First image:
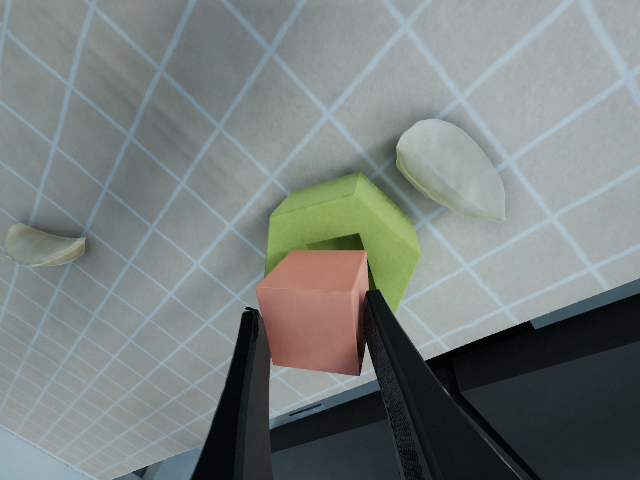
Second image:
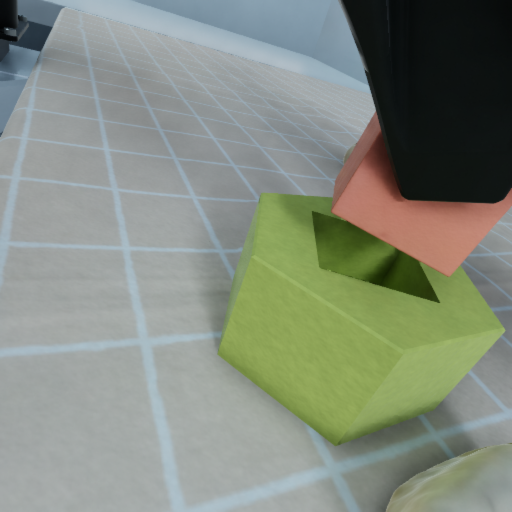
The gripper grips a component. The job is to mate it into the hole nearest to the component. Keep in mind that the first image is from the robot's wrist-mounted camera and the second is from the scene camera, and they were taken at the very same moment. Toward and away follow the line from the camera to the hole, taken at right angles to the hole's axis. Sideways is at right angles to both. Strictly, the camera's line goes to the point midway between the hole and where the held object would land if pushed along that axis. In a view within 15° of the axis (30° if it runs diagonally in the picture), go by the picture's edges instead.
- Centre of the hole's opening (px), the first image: (334, 271)
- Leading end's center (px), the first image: (331, 284)
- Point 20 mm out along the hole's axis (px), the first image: (327, 297)
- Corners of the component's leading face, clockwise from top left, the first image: (291, 249), (366, 249), (371, 318), (302, 313)
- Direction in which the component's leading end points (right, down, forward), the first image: [0.28, -0.35, 0.89]
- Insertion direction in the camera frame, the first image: [0.20, -0.46, 0.86]
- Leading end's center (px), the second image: (384, 223)
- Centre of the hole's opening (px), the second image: (369, 251)
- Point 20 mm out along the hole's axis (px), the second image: (400, 194)
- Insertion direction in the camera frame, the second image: [-0.28, 0.80, 0.53]
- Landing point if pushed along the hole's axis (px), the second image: (368, 251)
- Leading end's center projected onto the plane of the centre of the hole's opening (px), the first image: (334, 271)
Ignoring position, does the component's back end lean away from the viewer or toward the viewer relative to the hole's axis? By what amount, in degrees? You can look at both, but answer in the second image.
Away, 6°
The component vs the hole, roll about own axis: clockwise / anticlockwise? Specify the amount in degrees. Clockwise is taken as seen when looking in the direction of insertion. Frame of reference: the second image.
Clockwise, 11°
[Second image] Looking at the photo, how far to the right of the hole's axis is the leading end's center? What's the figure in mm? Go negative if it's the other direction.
0
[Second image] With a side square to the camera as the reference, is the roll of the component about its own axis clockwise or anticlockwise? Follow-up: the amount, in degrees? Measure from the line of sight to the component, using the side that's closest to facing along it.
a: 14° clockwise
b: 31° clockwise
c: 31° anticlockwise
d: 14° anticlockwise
d
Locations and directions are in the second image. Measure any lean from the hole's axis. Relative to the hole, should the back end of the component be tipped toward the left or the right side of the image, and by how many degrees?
Toward the left side, 6 degrees
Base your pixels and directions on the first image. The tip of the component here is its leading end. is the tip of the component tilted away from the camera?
yes
